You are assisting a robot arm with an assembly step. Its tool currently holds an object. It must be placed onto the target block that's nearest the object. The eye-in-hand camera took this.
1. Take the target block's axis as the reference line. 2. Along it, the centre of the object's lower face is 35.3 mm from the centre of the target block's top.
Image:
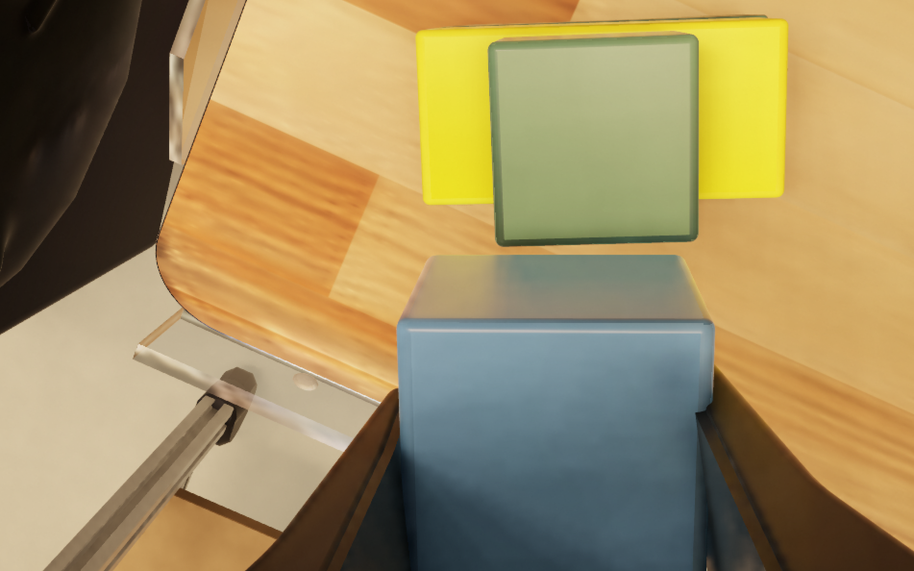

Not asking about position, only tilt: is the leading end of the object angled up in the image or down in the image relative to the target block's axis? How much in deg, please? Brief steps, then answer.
Leading end at (555, 375)
20 mm back along its center line: (554, 437)
If it were straight, that would be at (552, 434)
The difference has a component of 2.9 px down in the image
At about 9.38 px/mm, that's 2.9 / 9.38 = 0.3 mm
Its rear end leans asin(0.3 / 20) = 1° that way, so its leading end points up in the image
So: 1° up
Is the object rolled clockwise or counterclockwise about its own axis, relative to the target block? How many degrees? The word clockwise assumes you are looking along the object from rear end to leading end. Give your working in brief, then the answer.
Across its leading end, its midline runs from (429, 374) to (681, 375)
Matched to the target block, that would run from (430, 378) to (681, 372)
So it's rolled about 2° clockwise
So: 2° clockwise
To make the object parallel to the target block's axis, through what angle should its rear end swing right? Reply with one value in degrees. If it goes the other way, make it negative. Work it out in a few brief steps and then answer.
Leading end at (555, 375)
20 mm back along its center line: (554, 437)
If it were straight, that would be at (552, 434)
The difference has a component of 2.1 px right
At about 9.94 px/mm, that's 2.1 / 9.94 = 0.2 mm
Its rear end leans asin(0.2 / 20) = 1° that way, so its leading end points left
So: -1
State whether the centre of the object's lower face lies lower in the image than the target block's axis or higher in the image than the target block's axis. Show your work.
Leading end at (555, 375), target block at (594, 144)
Gap along the axis ≈ 35.3 mm
Pushed straight on, it lands at (557, 303)
Its miss has a component of 159.2 px down in the image
Scale that way ≈ 6.93 px/mm
Offset = 159.2 / 6.93 = 23.0 mm
So: Lower
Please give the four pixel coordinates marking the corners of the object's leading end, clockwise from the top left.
(426, 253), (685, 252), (678, 492), (432, 490)
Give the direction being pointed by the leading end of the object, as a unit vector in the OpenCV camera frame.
[0.05, -0.26, 0.96]
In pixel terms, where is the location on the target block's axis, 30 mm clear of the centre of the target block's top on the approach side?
(599, 173)
